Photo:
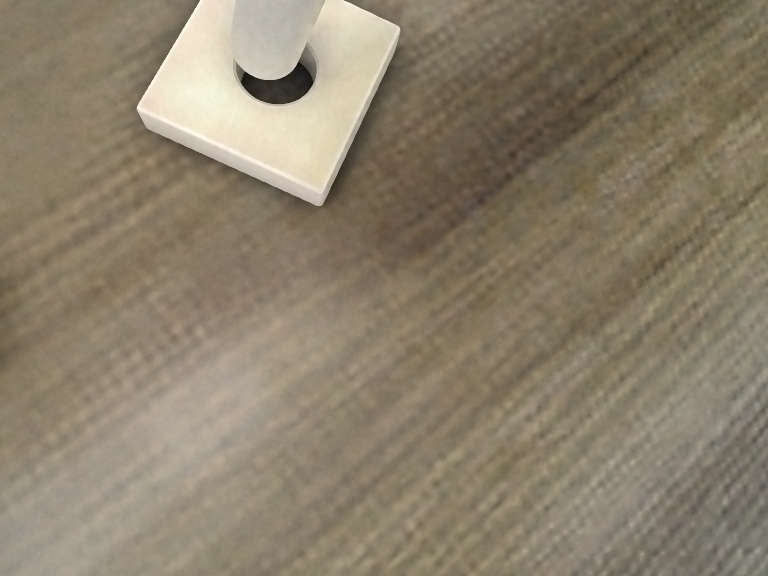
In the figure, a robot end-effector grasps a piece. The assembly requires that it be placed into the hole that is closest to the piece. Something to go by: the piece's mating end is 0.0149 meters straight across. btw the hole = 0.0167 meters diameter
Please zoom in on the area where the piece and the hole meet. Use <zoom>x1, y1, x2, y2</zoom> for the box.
<zoom>180, 0, 380, 200</zoom>
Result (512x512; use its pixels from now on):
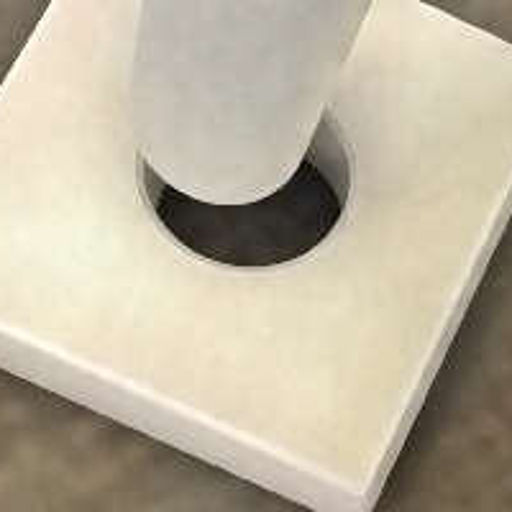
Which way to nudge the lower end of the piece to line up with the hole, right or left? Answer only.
right
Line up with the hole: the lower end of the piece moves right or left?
right
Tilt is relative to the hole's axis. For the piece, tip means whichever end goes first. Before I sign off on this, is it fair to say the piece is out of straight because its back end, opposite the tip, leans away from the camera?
No
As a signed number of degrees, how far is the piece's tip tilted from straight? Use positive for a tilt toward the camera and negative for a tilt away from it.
-11°
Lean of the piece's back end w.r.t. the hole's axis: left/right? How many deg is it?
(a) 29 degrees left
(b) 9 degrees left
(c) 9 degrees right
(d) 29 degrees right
c
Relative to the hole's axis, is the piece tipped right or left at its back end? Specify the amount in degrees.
right, 9 degrees
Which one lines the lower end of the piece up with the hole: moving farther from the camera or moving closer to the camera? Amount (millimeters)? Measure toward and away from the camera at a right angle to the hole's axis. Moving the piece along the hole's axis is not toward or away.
closer, 2.0 mm
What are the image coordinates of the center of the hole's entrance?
(247, 171)
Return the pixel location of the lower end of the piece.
(219, 116)
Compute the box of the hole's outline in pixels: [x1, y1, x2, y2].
[145, 81, 347, 264]
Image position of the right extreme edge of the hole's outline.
(349, 170)
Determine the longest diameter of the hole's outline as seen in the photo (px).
204 px
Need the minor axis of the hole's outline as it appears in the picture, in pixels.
180 px
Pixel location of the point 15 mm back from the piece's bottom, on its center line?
(243, 34)
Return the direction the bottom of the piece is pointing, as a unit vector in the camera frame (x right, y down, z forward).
[-0.31, 0.01, 0.95]
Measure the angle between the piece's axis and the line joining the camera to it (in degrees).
24 degrees
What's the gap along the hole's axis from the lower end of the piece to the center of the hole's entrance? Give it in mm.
4.9 mm
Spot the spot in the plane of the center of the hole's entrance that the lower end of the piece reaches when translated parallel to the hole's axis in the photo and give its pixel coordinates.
(222, 150)
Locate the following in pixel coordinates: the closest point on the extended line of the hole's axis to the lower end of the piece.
(245, 138)
